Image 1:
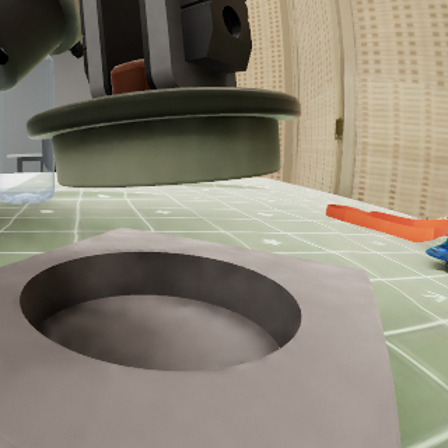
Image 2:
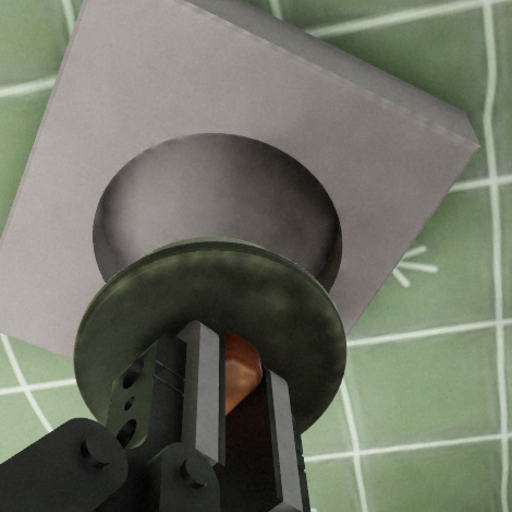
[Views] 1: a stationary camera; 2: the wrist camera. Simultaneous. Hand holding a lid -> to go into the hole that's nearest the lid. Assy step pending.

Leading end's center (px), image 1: (169, 171)
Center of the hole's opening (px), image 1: (162, 290)
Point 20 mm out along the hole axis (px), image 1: (167, 201)
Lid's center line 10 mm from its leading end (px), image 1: (164, 126)
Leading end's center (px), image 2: (209, 329)
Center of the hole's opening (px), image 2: (217, 249)
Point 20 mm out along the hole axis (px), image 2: (211, 295)
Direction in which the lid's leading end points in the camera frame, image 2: [-0.09, -0.56, 0.83]
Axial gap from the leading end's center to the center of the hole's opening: 25.9 mm
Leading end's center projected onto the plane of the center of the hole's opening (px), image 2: (216, 267)
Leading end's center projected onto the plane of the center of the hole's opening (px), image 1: (163, 282)
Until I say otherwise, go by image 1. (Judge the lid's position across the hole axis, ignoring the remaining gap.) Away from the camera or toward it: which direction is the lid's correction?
Toward the camera.
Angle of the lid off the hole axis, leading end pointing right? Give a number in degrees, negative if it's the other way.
6
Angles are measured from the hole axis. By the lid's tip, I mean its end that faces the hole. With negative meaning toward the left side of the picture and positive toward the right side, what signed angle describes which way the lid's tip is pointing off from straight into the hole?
+6°
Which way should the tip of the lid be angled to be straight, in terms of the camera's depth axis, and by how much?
Toward the camera, 2°
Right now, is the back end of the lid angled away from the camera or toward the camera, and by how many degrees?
Toward the camera, 2 degrees
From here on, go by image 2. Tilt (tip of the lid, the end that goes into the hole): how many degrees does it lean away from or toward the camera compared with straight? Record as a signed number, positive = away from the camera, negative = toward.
2°
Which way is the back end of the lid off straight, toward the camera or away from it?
Toward the camera, by 2°.
